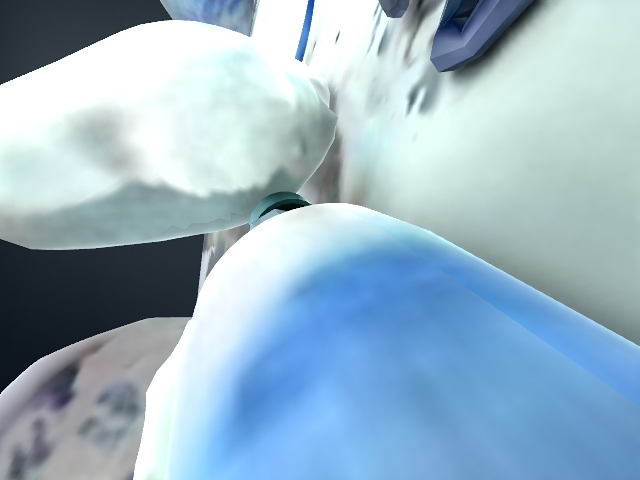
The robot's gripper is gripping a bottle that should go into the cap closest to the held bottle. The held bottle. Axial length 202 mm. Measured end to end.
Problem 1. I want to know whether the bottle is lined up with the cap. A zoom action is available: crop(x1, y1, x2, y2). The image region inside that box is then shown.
crop(190, 140, 470, 420)
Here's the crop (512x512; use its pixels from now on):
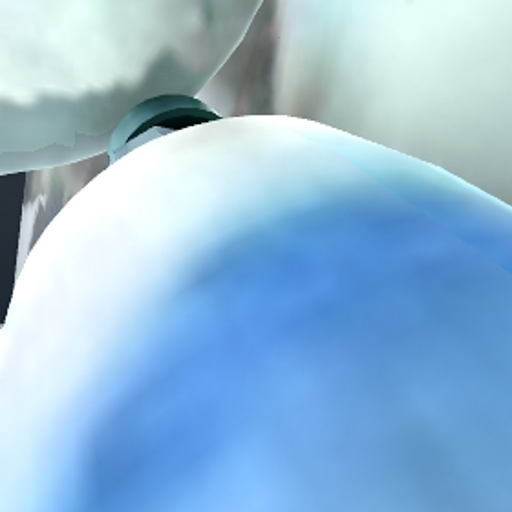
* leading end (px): (162,182)
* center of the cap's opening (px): (183,173)
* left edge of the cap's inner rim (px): (122,183)
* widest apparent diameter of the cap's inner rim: 121 px
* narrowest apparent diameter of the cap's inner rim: 107 px
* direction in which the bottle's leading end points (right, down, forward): [-0.35, -0.40, 0.85]
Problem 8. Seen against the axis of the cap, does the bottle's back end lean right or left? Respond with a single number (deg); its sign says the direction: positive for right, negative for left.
-1
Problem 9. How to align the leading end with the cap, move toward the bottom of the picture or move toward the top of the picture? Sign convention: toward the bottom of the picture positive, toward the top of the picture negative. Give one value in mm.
0
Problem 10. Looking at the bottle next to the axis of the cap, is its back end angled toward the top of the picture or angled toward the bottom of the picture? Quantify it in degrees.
down, 1°
